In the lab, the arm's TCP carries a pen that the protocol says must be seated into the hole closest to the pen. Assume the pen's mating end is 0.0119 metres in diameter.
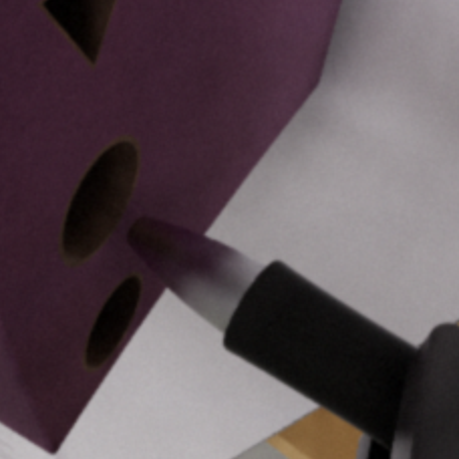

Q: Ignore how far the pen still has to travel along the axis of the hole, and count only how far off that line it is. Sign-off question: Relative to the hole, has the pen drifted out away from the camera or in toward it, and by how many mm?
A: Out away from the camera, 8.8 mm

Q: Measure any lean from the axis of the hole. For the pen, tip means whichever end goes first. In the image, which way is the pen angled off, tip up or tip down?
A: Tip up

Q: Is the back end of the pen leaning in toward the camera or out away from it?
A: toward

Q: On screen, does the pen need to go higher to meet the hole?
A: Yes
